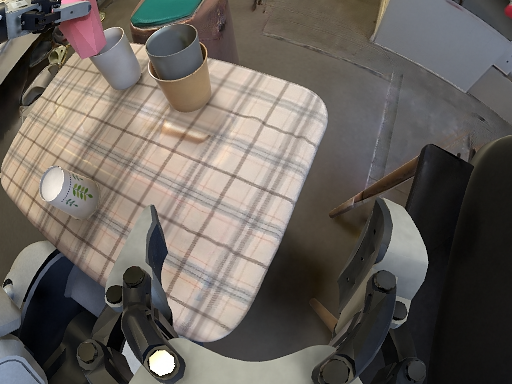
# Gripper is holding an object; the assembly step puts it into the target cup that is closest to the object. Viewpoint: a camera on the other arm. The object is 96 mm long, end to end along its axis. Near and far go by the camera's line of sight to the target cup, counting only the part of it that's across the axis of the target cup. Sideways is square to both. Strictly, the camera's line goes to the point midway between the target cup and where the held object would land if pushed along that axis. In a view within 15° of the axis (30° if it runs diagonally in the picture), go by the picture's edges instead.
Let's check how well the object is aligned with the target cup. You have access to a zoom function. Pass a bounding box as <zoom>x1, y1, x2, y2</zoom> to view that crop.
<zoom>40, 0, 150, 110</zoom>
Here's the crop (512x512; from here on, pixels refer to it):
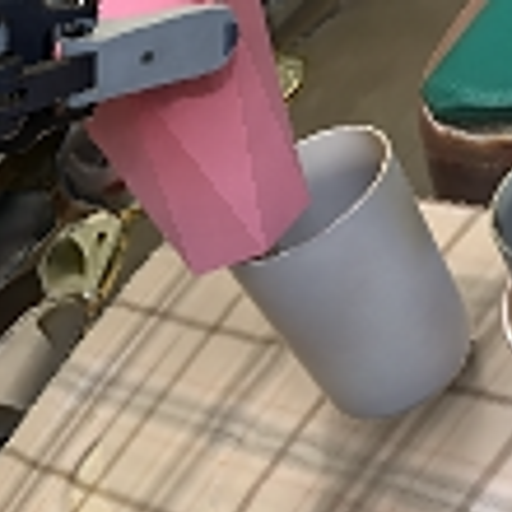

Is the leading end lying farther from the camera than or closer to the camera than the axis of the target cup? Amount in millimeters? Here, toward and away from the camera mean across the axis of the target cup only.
Unclear from this view: probably between 10.0 mm closer and 6.0 mm farther. I'd look again from closer, or from another side.

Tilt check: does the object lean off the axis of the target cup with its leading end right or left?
left

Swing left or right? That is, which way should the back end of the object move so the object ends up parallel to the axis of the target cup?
left
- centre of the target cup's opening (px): (299, 192)
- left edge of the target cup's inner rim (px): (217, 250)
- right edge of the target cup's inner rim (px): (382, 137)
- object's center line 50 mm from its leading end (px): (192, 116)
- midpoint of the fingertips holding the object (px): (214, 3)
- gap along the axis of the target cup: 4.8 mm
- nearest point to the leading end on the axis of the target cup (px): (293, 183)
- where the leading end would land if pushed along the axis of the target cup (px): (246, 234)
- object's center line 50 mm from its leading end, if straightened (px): (176, 126)
